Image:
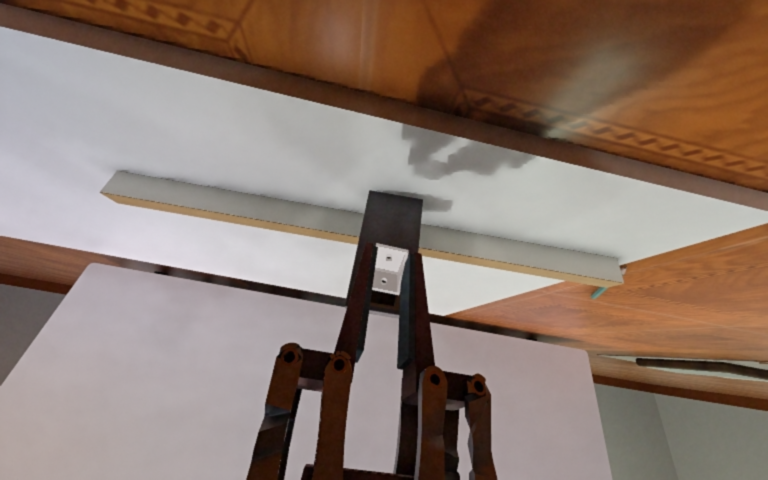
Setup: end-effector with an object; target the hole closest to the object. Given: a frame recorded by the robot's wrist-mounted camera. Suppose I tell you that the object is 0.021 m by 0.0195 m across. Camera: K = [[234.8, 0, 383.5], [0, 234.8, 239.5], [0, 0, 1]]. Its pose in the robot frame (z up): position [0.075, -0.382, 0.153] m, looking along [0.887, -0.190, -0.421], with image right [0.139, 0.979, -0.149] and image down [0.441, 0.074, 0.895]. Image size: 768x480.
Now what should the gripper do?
Swing the object's back end 9 deg left and 24 deg down in the image, pivoting on its leading end. Move the object 1.9 mm right. Then guide it straight in.

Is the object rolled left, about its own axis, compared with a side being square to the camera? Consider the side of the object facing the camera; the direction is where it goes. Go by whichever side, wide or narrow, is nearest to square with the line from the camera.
no

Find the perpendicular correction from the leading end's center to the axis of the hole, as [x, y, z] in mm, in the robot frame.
[0.4, 1.9, 0.1]

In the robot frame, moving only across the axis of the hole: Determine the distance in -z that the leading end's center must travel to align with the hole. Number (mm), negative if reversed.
-0.1

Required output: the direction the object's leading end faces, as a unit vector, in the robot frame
[0.86, -0.29, 0.43]

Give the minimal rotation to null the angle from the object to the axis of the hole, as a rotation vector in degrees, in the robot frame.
[6, 25, 5]

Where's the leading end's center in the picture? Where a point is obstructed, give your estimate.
(383, 280)

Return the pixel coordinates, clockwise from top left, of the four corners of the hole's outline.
(370, 274), (399, 279), (395, 306), (366, 301)

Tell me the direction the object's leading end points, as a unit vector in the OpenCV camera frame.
[-0.23, 0.74, 0.64]

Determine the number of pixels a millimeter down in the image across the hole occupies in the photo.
1.3

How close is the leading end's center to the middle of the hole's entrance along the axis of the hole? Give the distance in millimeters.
Hard to tell when looking along the axis: about 11 to 31 mm. A side view would settle it.

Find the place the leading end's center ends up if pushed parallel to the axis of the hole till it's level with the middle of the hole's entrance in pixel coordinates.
(380, 289)

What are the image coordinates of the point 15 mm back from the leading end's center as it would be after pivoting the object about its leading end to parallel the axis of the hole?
(385, 273)
